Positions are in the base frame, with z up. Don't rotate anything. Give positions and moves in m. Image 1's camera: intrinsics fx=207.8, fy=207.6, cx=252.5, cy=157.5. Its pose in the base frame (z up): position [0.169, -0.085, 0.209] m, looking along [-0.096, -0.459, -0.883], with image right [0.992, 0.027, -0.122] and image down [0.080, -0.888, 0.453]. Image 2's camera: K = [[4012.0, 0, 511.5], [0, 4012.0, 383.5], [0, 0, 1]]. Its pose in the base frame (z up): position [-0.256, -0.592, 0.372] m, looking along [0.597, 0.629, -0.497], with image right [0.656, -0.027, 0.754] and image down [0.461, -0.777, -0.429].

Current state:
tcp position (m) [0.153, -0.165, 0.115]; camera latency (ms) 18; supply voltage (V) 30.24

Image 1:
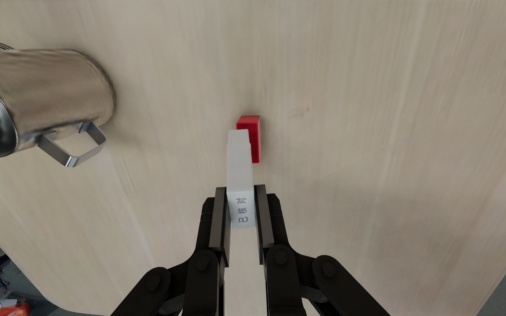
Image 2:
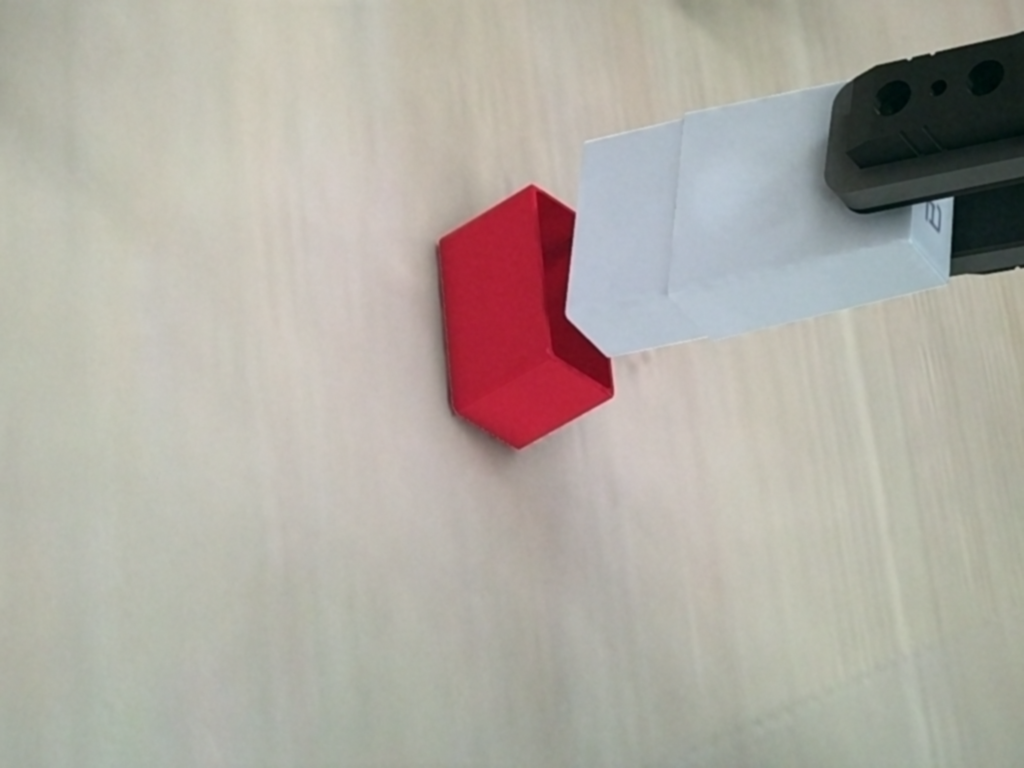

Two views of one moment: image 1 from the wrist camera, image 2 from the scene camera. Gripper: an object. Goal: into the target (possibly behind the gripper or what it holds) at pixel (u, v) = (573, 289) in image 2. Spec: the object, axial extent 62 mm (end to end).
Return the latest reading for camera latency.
18 ms

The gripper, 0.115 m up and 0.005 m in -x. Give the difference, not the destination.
[-0.005, 0.000, 0.115]

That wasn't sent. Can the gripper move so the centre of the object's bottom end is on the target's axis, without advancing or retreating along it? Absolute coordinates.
[0.158, -0.165, 0.115]
